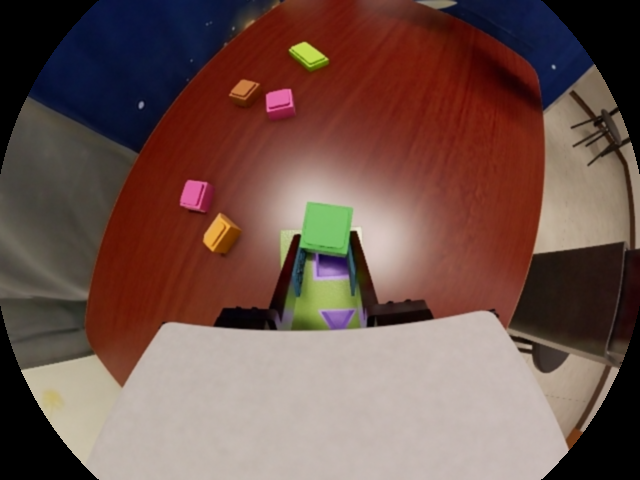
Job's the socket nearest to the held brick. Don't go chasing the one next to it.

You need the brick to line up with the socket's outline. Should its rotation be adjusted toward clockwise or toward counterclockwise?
It should be adjusted toward counterclockwise.
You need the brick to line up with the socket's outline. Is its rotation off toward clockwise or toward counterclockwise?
It's off toward clockwise.
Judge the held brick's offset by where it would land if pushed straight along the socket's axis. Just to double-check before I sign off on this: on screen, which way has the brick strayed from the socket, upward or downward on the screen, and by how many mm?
Upward, 17 mm
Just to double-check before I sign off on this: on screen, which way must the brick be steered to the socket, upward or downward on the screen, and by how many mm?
Downward, 17 mm
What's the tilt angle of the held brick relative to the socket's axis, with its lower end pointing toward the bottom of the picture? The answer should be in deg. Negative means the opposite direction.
0.9
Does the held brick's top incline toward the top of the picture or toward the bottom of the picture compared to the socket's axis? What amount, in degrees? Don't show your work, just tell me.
0.9° up
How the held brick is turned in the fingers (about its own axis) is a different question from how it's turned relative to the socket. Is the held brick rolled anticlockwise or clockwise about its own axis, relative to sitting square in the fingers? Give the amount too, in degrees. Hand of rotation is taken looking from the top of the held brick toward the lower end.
12.0° clockwise
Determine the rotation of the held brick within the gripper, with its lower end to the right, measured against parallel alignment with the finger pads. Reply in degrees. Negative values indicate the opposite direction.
0.1
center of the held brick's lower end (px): (328, 235)
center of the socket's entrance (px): (335, 256)
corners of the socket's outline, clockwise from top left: (315, 238), (353, 236), (355, 275), (316, 276)
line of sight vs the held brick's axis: 8.9°
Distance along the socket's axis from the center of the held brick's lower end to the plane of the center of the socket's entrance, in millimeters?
Unclear when looking along the axis: about 0 to 15 mm. A look from the side would help.
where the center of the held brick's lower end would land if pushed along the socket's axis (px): (328, 236)
